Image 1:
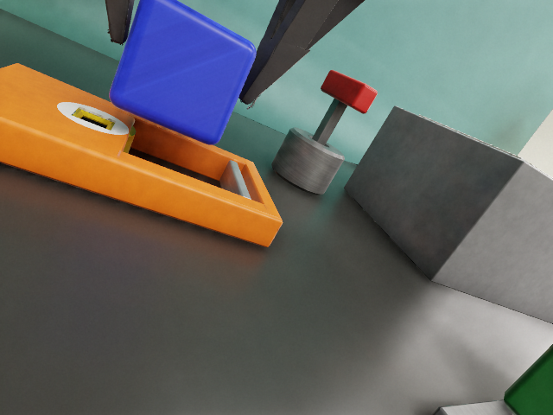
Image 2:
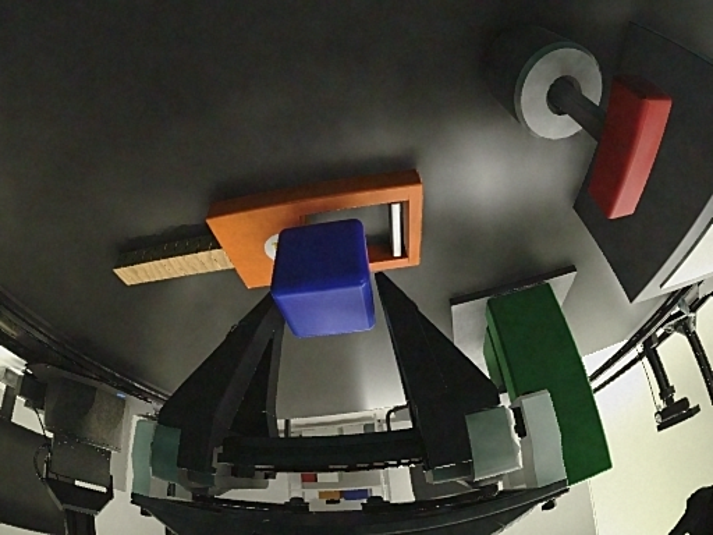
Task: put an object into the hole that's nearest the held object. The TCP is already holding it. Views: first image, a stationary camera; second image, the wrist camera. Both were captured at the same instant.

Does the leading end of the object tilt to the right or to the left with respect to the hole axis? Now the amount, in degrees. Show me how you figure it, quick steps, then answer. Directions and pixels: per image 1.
Leading end at (164, 119)
30 mm back along its center line: (192, 47)
If it were straight, that would be at (193, 47)
The difference has a component of 1.5 px to the left
At about 2.82 px/mm, that's 1.5 / 2.82 = 0.5 mm
Its rear end leans asin(0.5 / 30) = 1° that way, so its leading end points to the right
Answer: 1 degree right
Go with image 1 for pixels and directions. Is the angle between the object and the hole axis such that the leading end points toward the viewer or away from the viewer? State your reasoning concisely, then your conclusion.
If it were straight, the object would be seen about 76° from end-on
It's seen about 80° from end-on
Its rear end leans 80 - 76 = 4° away from the viewer, so its leading end points toward the viewer
Answer: Toward
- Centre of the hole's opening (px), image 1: (195, 158)
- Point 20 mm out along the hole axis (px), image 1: (215, 115)
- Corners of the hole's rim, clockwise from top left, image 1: (134, 117), (245, 163), (263, 203), (120, 150)
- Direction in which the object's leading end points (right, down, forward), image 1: [-0.43, 0.86, 0.26]
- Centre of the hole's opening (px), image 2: (358, 238)
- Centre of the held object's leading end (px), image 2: (326, 249)
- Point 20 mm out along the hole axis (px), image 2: (361, 267)
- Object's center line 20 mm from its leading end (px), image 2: (326, 278)
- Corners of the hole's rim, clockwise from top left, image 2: (298, 216), (408, 200), (408, 257), (317, 270)
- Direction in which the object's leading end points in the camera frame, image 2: [-0.06, -0.73, 0.68]
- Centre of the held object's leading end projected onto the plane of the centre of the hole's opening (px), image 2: (326, 236)
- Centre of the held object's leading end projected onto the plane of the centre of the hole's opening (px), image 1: (156, 138)
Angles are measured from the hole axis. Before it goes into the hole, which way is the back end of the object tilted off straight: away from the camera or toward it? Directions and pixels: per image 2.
The back end is tilted 4° toward the camera.
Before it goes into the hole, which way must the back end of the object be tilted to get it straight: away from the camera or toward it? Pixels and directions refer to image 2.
The back end must be tilted 4° away from the camera.
